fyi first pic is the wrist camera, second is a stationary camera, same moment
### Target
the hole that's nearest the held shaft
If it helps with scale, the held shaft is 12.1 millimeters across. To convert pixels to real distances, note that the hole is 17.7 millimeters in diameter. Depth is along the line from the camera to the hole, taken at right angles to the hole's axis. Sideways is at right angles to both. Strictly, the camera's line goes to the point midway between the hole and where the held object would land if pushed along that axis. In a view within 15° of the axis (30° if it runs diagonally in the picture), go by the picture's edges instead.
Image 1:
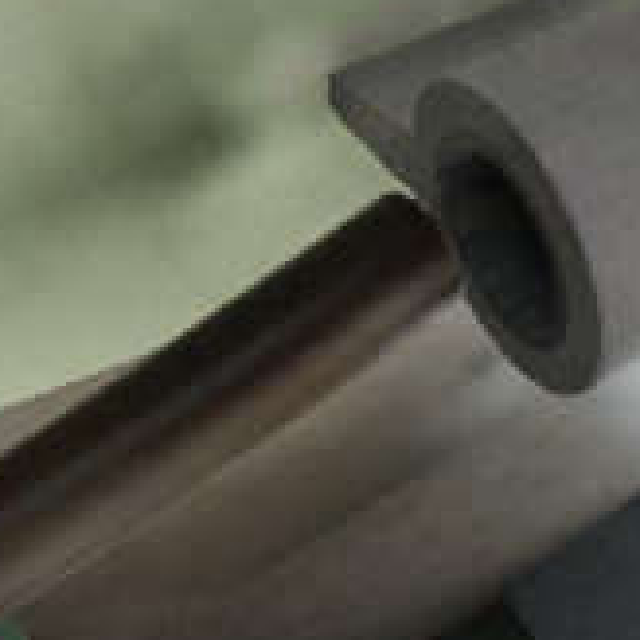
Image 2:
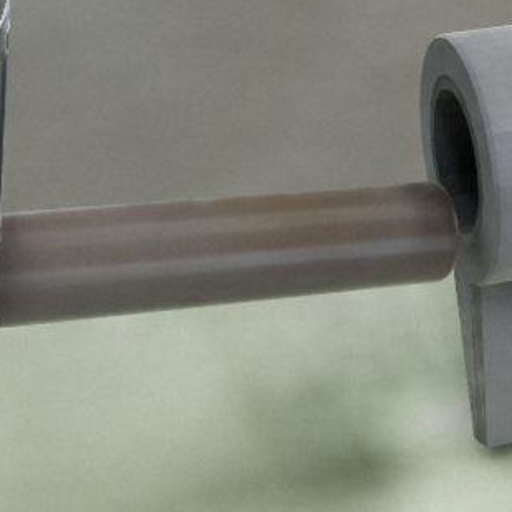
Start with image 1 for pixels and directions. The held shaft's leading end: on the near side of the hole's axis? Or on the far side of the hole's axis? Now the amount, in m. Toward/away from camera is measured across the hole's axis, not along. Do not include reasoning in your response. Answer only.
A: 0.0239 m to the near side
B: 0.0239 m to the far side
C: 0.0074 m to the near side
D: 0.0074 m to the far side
D
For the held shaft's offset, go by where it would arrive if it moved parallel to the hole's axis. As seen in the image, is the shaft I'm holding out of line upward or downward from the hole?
upward
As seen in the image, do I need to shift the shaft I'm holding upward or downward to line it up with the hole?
downward
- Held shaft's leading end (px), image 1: x=428, y=239
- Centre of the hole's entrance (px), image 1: x=497, y=241
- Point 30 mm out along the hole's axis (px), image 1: x=173, y=386
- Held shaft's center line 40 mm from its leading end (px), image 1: x=63, y=494
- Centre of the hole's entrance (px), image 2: x=455, y=161
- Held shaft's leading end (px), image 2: x=440, y=231
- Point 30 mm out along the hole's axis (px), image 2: x=208, y=200
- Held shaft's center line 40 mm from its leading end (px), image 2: x=111, y=260
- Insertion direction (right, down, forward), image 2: [0.94, -0.17, 0.28]
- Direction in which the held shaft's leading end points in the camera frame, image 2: [0.88, -0.10, 0.46]
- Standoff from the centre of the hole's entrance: 0.0032 m
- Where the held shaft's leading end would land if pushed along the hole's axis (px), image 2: x=465, y=226
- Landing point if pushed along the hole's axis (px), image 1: x=458, y=225
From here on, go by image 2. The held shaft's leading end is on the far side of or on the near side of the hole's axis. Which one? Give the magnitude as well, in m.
Far side, 0.0001 m
